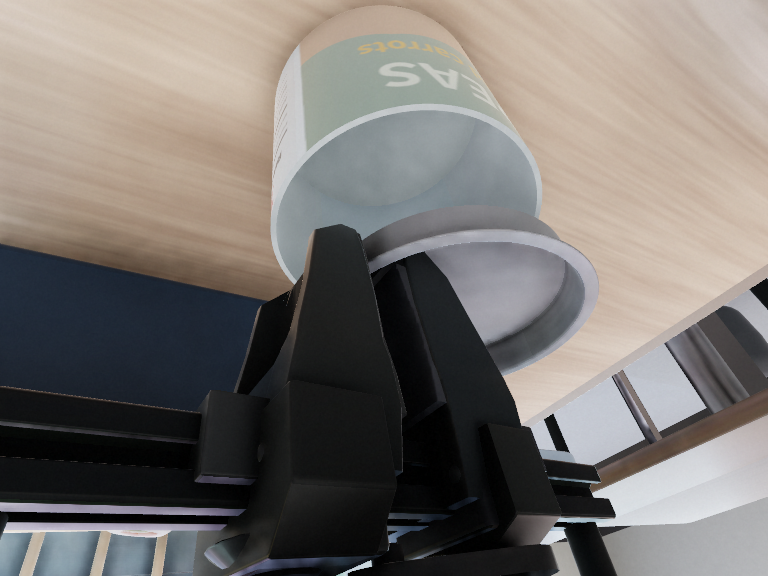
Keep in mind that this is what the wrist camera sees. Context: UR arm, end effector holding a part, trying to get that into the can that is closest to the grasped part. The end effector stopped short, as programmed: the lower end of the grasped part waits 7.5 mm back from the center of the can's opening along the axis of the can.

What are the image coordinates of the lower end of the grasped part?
[445, 294]

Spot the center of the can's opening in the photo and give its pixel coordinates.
[409, 234]

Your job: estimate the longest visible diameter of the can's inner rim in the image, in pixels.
264

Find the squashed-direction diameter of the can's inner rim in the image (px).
197

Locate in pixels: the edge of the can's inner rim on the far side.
[432, 308]

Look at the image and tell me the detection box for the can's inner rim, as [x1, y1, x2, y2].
[275, 111, 536, 314]

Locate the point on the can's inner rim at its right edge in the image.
[538, 195]

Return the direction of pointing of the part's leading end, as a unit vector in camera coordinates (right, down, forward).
[-0.10, -0.79, 0.60]

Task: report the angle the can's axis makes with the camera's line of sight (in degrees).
43

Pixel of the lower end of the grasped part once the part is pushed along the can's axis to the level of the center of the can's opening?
[438, 273]

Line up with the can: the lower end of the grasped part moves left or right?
left

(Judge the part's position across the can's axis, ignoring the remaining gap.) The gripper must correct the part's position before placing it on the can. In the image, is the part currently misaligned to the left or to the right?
To the right

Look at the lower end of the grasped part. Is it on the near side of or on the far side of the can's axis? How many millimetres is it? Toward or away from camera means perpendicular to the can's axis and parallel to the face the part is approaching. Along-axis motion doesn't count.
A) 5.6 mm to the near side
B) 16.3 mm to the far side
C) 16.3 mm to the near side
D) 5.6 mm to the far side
B

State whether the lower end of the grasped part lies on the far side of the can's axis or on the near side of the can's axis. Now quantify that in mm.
16.3 mm to the far side

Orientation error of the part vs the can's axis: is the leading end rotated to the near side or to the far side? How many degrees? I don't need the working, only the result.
3 degrees to the near side

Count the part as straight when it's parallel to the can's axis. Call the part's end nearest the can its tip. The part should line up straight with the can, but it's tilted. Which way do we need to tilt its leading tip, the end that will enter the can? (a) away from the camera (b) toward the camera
a

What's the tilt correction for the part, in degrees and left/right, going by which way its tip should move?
3° left
